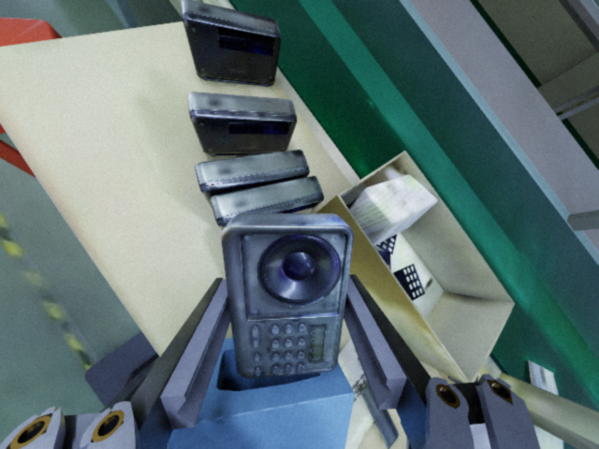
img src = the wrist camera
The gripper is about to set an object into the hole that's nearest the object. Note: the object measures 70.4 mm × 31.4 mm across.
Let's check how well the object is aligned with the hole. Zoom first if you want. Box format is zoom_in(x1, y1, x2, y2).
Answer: zoom_in(140, 189, 400, 449)
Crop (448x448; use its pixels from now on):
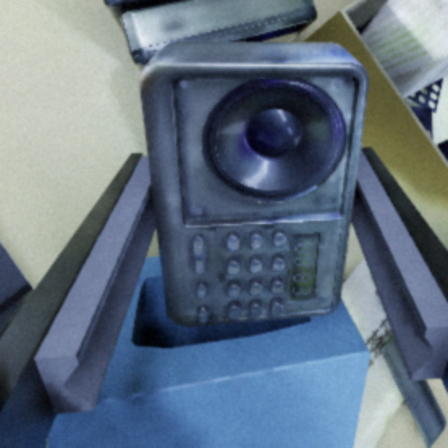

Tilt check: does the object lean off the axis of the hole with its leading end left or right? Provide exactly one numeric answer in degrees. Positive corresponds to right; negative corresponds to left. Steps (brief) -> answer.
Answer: Leading end at (254, 289)
50 mm back along its center line: (255, 197)
If it were straight, that would be at (269, 182)
The difference has a component of 12.6 px left
At about 2.45 px/mm, that's 12.6 / 2.45 = 5.1 mm
Its back end leans asin(5.1 / 50) = 6° that way, so its leading end points right
Final answer: +6

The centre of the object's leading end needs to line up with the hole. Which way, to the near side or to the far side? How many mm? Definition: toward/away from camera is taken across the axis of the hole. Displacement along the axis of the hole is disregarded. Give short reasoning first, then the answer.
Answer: Leading end at (254, 289), hole at (225, 300)
Gap along the axis ≈ 5.8 mm
Pushed straight in, it lands at (252, 301)
Its miss has a component of 2.8 px to the far side
Scale that way ≈ 2.03 px/mm
Offset = 2.8 / 2.03 = 1.4 mm
Final answer: near side, 1.4 mm

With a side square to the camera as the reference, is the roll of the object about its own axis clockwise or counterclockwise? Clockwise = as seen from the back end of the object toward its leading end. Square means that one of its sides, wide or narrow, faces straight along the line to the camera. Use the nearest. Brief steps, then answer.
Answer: Across its leading end, its midline runs from (180, 295) to (324, 284)
Square to the camera, that would run from (181, 292) to (325, 286)
So it's rolled about 2° counterclockwise
Final answer: counterclockwise

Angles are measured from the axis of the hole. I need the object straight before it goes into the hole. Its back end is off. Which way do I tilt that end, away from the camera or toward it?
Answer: Away from the camera.

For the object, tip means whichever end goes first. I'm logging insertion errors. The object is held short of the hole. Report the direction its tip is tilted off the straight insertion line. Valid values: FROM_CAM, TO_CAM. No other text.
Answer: FROM_CAM

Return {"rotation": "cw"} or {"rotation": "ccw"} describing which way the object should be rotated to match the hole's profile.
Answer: {"rotation": "ccw"}

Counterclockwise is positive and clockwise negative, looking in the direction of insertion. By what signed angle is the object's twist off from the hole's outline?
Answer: -9°
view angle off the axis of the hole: 45 degrees
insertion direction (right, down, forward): [-0.13, 0.99, 0.10]
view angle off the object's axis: 35 degrees
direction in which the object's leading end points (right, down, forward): [-0.03, 0.95, 0.30]
